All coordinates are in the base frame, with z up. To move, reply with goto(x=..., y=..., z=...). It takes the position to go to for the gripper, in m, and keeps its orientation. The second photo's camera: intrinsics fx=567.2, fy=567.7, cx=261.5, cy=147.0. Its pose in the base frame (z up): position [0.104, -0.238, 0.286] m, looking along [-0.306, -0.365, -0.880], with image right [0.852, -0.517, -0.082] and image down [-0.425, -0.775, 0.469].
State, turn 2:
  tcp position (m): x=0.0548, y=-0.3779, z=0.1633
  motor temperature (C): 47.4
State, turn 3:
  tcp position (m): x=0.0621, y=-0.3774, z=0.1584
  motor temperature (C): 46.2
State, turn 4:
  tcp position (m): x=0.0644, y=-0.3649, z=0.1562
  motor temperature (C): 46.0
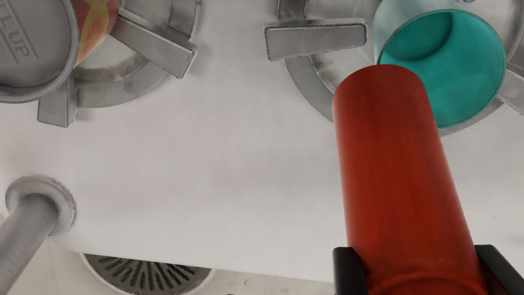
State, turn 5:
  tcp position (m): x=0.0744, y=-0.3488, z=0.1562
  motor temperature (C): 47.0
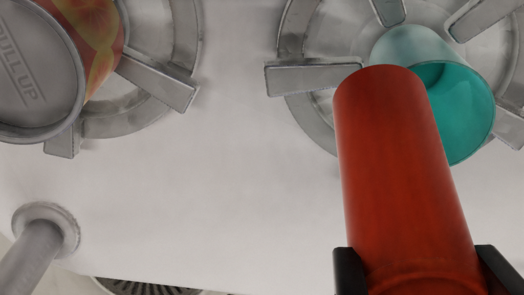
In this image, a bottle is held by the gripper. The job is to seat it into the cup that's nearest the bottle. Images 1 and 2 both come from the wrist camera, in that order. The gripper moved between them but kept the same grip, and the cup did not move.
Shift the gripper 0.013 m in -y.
goto(x=0.0744, y=-0.3618, z=0.1562)
